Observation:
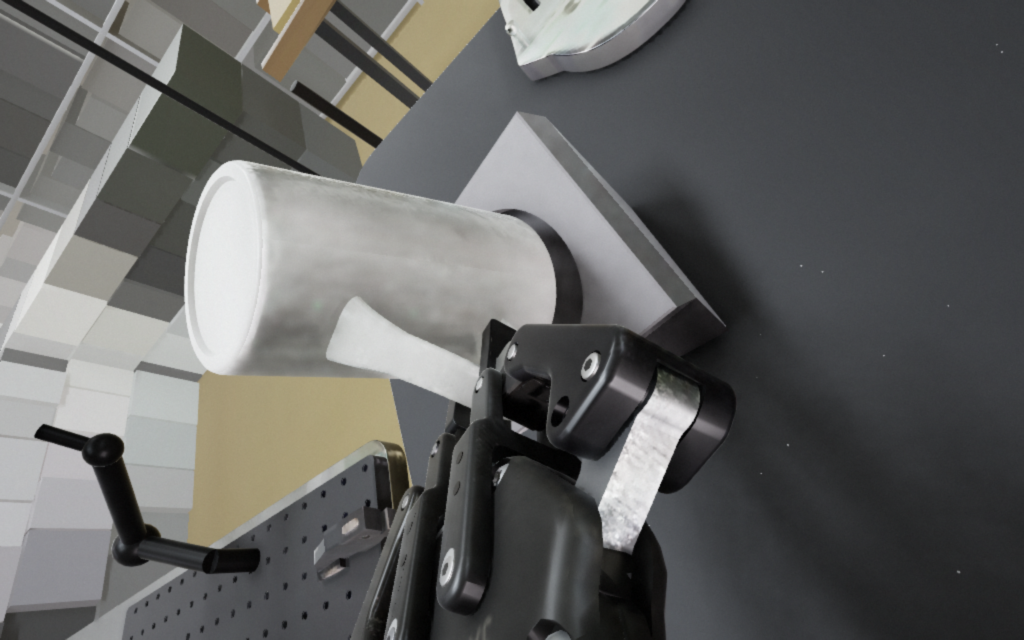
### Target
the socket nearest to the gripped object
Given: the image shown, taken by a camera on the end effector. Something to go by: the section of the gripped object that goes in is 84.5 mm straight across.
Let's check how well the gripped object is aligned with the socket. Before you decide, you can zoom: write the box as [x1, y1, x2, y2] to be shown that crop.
[10, 30, 560, 580]
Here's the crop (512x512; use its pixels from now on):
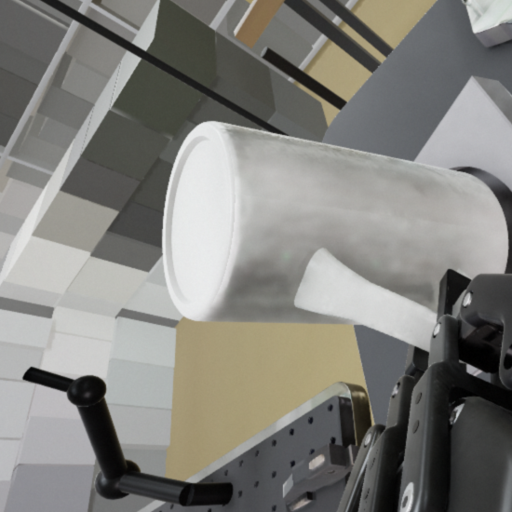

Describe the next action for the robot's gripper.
Swing the gripped object's rear end 14° toward the bottom of the picture, pivoting on its leading end. Then push it straight in.
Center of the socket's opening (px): (466, 244)
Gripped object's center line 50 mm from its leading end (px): (372, 240)
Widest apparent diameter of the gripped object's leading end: 155 px
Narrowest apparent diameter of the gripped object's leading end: 111 px
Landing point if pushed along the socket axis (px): (466, 244)
